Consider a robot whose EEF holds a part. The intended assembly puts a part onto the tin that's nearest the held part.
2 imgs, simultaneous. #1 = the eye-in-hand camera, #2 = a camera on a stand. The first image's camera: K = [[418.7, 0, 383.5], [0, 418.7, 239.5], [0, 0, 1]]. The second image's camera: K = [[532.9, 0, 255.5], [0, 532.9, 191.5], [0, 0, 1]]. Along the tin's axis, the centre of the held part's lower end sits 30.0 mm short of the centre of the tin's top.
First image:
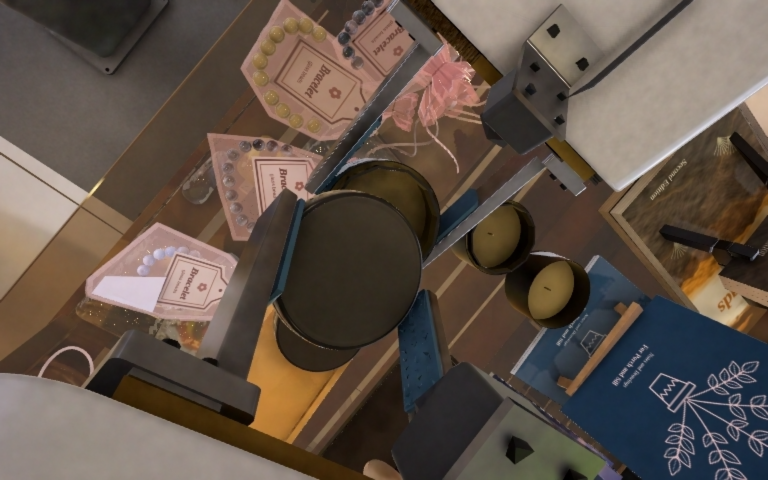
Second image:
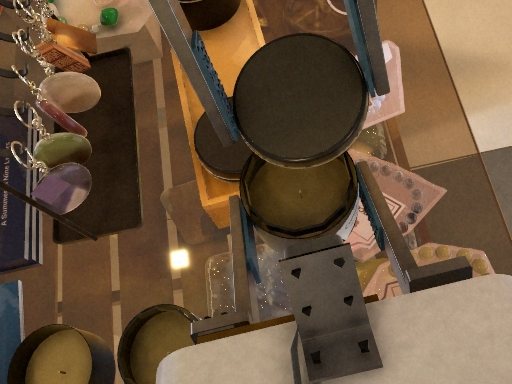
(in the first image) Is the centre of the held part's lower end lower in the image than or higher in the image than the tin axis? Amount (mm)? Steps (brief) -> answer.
Leading end at (345, 268), tin at (385, 224)
Gap along the axis ≈ 30.0 mm
Pushed straight on, it lands at (336, 252)
Its miss has a component of 25.7 px toward the bottom of the picture
Scale that way ≈ 1.96 px/mm
Offset = 25.7 / 1.96 = 13.1 mm
=> Lower, 13.1 mm

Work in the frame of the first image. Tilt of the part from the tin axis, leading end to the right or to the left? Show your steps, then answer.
Leading end at (345, 268)
10 mm back along its center line: (354, 272)
If it were straight, that would be at (349, 275)
The difference has a component of 4.9 px to the right
At about 2.44 px/mm, that's 4.9 / 2.44 = 2.0 mm
Its tail end leans asin(2.0 / 10) = 12° that way, so its leading end points to the left
=> Left

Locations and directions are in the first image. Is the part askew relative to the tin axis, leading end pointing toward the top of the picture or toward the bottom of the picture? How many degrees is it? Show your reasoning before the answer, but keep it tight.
Leading end at (345, 268)
10 mm back along its center line: (354, 272)
If it were straight, that would be at (349, 275)
The difference has a component of 2.2 px toward the top of the picture
At about 2.37 px/mm, that's 2.2 / 2.37 = 0.9 mm
Its tail end leans asin(0.9 / 10) = 5° that way, so its leading end points toward the bottom of the picture
=> Down, 5 degrees

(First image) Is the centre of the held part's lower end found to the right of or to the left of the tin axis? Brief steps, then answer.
Leading end at (345, 268), tin at (385, 224)
Gap along the axis ≈ 30.0 mm
Pushed straight on, it lands at (336, 252)
Its miss has a component of 49.7 px to the left
Scale that way ≈ 1.97 px/mm
Offset = 49.7 / 1.97 = 25.2 mm
=> Left
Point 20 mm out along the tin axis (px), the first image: (396, 231)
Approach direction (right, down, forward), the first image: [-0.24, -0.20, 0.95]
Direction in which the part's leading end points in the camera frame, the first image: [-0.43, -0.09, 0.90]
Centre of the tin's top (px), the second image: (296, 179)
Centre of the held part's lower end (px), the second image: (300, 102)
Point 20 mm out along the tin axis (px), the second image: (291, 162)
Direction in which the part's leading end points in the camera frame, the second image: [0.23, 0.17, 0.96]
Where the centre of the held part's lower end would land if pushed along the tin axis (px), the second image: (306, 132)
